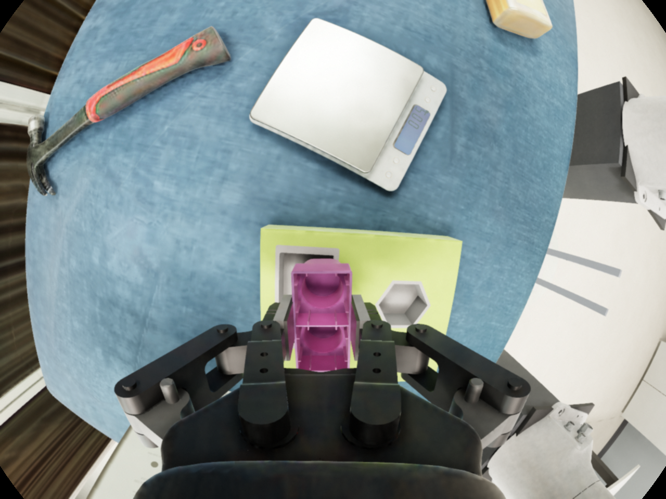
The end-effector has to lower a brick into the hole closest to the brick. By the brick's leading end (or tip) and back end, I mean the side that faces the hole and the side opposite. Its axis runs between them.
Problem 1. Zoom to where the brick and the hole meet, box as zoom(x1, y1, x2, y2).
zoom(220, 180, 430, 390)
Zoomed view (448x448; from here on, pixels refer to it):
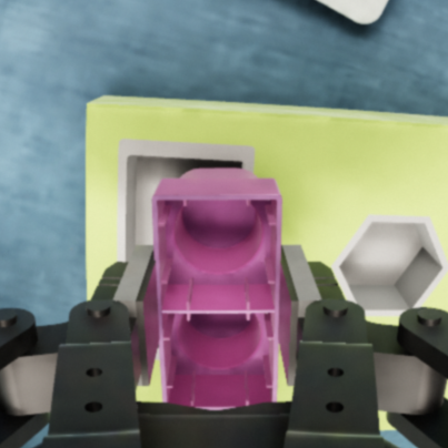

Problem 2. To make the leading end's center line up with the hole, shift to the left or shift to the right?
Left

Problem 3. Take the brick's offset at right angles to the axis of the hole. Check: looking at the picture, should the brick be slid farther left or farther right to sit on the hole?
Farther left

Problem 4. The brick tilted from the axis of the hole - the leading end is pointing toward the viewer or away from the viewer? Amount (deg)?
0 degrees

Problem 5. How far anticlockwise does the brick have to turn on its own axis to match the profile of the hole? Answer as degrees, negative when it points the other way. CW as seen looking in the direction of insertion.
-4

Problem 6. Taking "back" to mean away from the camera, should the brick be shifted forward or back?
back

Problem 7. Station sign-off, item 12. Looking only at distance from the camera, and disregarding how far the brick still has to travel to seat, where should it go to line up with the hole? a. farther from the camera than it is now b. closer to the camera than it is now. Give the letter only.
a
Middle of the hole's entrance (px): [181, 259]
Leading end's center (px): [219, 259]
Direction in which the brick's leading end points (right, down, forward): [-0.03, -0.17, 0.98]
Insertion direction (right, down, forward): [-0.03, -0.18, 0.98]

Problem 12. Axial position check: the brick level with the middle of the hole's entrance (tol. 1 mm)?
No
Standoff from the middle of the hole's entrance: 0.70 cm
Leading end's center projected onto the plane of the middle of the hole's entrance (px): [219, 251]
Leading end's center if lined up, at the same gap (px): [180, 267]
